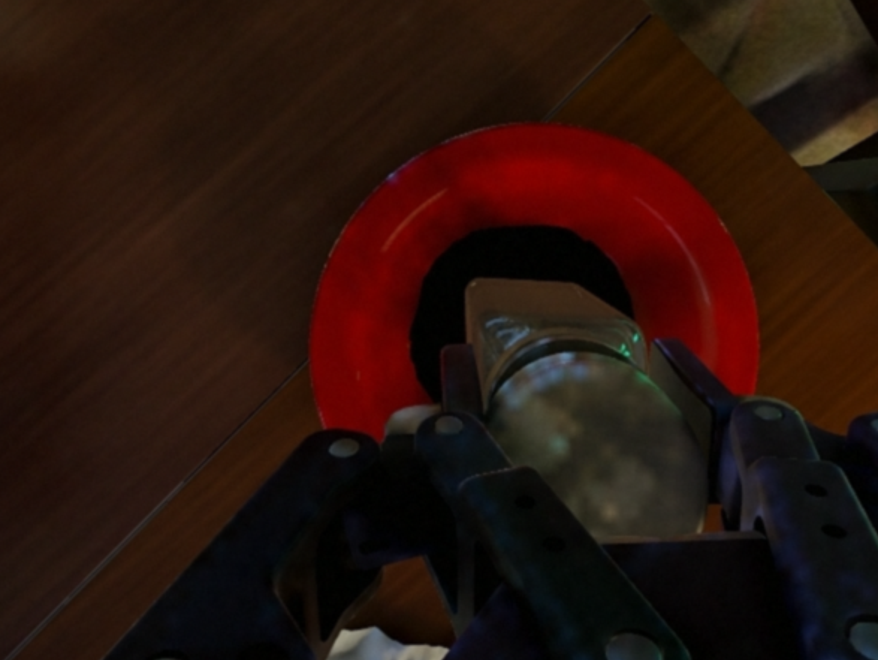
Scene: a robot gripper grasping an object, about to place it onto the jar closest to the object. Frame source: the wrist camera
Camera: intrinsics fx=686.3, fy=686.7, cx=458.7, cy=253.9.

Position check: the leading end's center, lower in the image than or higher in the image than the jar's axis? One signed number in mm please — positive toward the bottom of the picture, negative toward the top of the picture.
3.5

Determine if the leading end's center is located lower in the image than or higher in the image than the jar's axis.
lower

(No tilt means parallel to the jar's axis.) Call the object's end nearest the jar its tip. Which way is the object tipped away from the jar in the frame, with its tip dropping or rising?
dropping

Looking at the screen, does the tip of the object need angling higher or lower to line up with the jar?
Higher
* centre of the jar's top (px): (578, 435)
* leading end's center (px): (585, 465)
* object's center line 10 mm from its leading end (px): (596, 479)
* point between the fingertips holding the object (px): (558, 374)
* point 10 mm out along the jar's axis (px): (588, 450)
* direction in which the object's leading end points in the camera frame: [-0.03, 0.03, 1.00]
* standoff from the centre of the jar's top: 8.6 mm
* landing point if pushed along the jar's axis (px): (577, 451)
